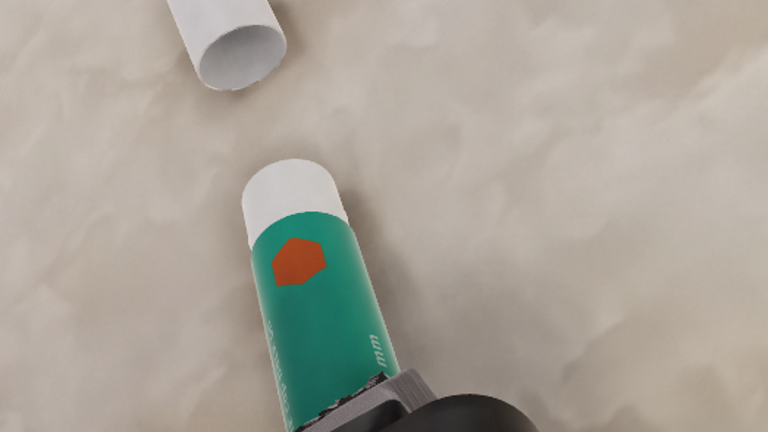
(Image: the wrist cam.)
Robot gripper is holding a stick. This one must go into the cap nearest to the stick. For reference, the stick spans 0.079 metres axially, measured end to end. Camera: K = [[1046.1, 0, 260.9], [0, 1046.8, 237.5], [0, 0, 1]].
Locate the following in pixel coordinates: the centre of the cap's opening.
[242, 58]
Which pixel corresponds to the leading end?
[288, 196]
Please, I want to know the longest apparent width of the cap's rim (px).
91 px
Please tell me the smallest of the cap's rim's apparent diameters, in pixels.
56 px
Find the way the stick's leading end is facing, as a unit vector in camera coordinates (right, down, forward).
[-0.15, -0.66, 0.74]
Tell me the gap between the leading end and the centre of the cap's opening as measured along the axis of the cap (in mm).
34.4 mm
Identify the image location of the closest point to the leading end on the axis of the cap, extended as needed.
[303, 191]
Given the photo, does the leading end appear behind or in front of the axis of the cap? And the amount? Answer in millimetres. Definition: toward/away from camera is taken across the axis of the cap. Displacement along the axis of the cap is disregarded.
in front, 0.7 mm
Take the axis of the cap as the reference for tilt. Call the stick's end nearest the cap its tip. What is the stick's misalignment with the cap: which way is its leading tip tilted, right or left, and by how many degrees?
Right, 6 degrees
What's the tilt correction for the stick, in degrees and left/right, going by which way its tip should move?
6° left
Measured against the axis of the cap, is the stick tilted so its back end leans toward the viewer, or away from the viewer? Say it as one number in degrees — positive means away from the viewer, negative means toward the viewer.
-20
